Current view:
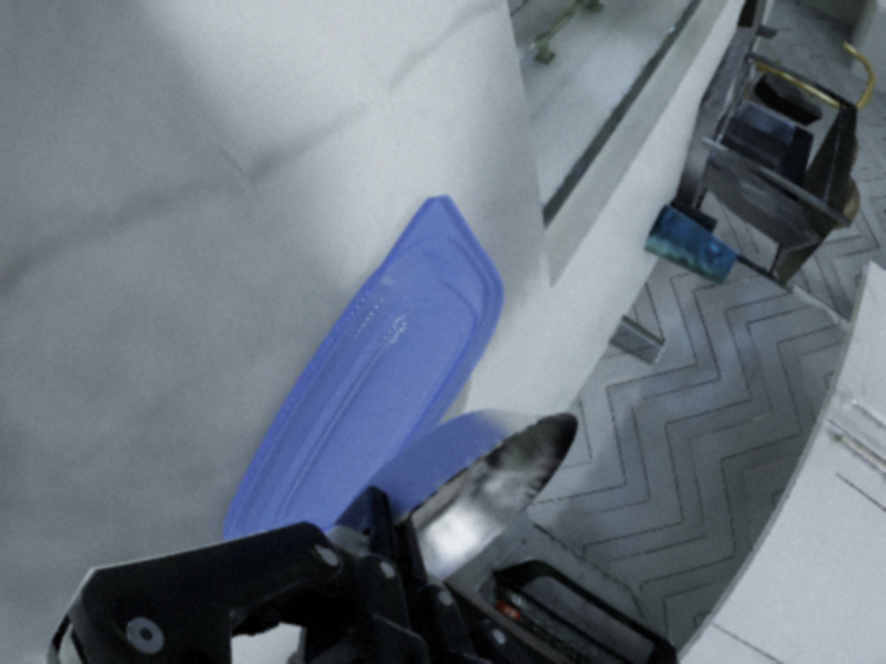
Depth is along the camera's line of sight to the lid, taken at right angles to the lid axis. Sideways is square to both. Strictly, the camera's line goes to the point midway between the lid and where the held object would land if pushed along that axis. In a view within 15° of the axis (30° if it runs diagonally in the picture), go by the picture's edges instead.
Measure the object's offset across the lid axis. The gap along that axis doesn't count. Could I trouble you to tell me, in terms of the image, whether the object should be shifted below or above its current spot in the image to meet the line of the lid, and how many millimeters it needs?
Above, 8.1 mm

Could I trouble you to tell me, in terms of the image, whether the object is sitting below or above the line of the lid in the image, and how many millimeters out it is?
Below, 8.1 mm

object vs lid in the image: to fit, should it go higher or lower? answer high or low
high

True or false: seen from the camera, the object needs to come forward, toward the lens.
True

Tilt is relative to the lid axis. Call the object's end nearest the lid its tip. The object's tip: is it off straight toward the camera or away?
Away, by 7°.

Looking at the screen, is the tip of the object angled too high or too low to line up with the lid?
Too high

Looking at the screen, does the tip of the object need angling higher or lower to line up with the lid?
Lower
